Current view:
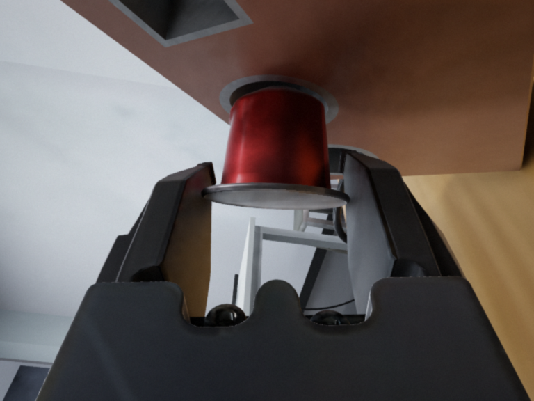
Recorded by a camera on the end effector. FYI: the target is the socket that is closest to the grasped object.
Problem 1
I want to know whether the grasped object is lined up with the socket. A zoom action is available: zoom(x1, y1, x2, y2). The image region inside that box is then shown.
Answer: zoom(160, 0, 410, 250)
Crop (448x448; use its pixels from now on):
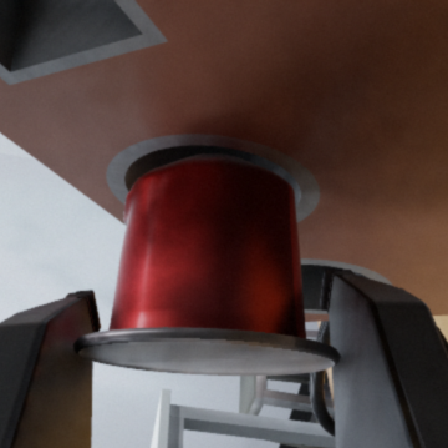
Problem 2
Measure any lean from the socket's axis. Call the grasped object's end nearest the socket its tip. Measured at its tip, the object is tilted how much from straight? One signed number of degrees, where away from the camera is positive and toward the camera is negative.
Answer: -6°
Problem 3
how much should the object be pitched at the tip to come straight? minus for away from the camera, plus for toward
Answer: -6°
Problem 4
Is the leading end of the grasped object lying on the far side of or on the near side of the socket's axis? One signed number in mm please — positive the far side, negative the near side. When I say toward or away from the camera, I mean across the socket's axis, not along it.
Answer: -10.9
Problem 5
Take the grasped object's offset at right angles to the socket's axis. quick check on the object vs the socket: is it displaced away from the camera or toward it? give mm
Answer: toward the camera, 10.9 mm
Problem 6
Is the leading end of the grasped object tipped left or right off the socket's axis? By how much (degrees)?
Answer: Left, 4°
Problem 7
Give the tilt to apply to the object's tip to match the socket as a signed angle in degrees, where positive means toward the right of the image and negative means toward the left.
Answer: +4°
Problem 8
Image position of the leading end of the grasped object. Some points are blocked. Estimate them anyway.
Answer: (214, 168)
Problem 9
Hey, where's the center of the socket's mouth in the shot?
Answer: (212, 191)
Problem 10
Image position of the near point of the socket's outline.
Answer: (217, 146)
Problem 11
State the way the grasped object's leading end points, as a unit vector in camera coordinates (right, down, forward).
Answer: [0.05, -0.99, 0.13]
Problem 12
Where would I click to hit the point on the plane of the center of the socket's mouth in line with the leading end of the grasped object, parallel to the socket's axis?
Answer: (215, 157)
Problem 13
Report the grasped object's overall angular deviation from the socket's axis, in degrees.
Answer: 7°
